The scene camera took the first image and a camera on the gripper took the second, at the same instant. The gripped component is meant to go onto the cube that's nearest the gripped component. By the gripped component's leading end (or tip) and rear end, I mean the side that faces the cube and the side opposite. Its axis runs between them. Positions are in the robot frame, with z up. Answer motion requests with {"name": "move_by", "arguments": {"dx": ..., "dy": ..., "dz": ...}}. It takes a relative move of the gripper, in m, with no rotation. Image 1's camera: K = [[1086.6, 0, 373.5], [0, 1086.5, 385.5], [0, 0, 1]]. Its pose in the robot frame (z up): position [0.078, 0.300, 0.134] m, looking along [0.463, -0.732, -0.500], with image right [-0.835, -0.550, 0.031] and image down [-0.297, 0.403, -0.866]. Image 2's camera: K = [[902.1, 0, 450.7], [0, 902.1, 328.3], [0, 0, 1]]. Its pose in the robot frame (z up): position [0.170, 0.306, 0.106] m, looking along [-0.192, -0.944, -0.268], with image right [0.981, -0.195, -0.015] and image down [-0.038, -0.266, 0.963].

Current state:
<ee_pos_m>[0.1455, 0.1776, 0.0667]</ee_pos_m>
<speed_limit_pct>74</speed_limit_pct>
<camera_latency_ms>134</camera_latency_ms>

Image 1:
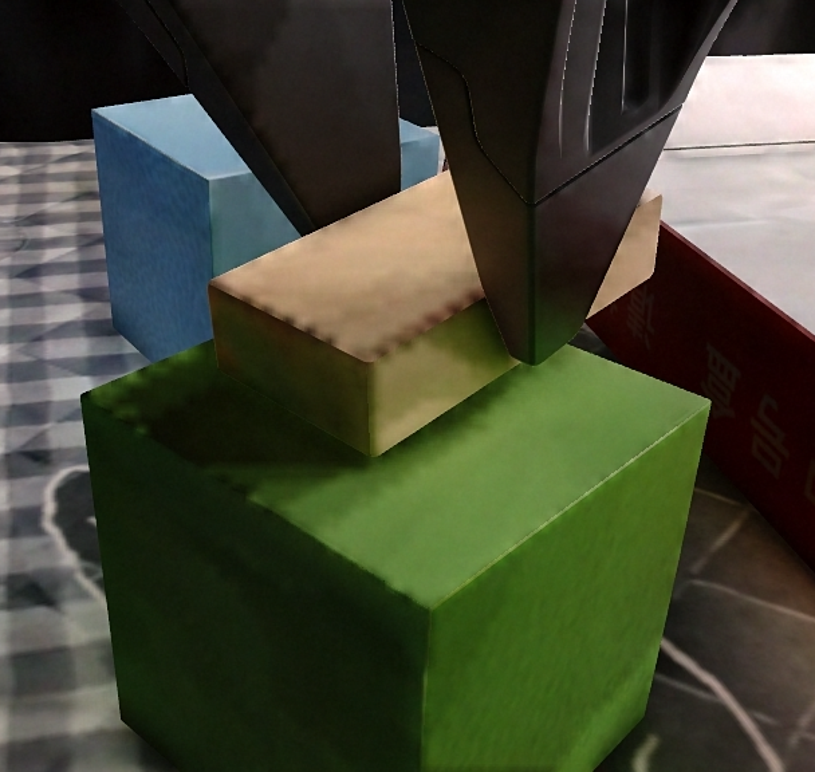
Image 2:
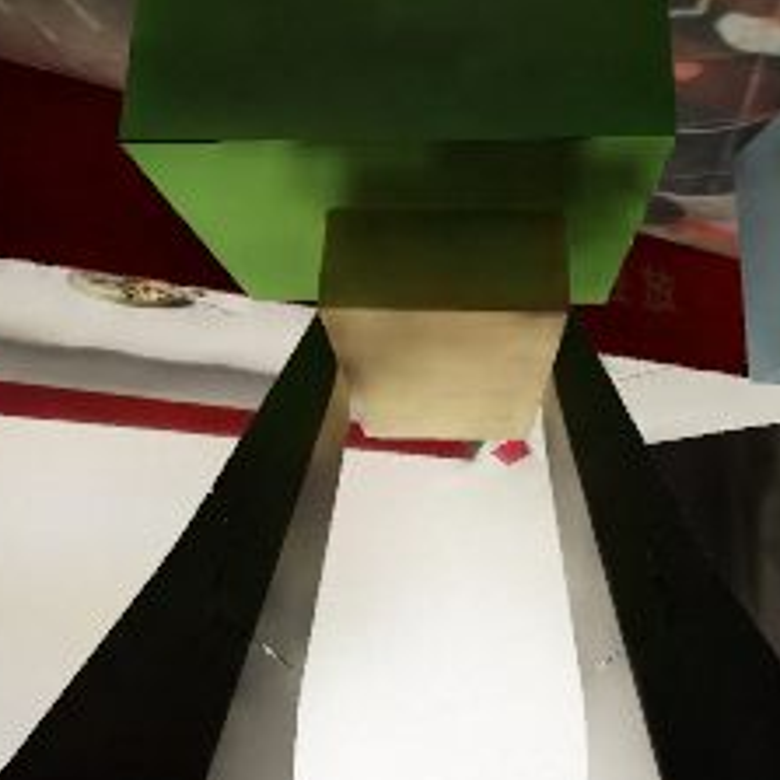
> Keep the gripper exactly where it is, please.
{"name": "move_by", "arguments": {"dx": 0.0000, "dy": 0.0000, "dz": 0.0000}}
